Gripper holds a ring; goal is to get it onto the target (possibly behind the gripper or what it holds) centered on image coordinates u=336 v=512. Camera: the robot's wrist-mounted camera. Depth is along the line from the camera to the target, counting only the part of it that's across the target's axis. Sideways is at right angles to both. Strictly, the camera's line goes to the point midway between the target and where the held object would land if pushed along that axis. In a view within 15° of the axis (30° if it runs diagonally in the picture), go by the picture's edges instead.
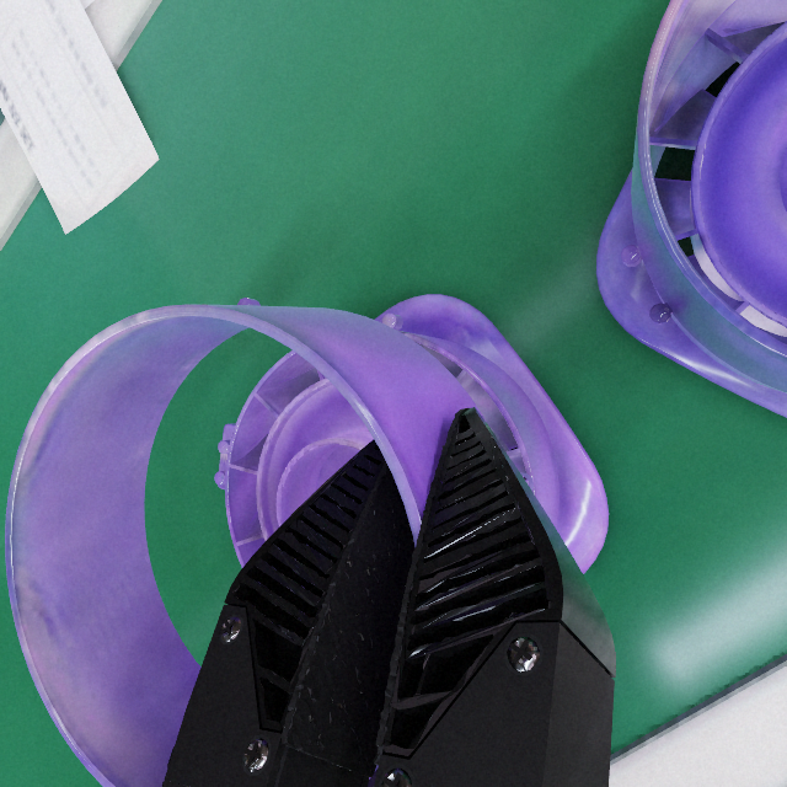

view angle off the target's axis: 32 degrees
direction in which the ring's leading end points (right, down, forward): [0.41, -0.02, 0.91]
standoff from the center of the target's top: 29 mm
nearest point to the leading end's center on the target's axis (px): [287, 532]
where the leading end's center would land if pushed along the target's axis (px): [350, 507]
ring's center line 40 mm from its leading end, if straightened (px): [207, 565]

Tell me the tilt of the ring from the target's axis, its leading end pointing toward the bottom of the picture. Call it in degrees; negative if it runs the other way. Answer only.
0

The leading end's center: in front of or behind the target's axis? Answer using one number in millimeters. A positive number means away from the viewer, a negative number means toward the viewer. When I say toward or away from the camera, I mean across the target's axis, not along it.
-6

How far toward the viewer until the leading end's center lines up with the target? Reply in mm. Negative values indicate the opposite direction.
-6

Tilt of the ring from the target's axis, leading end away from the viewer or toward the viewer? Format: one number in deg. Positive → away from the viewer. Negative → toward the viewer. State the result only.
1
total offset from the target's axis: 6 mm
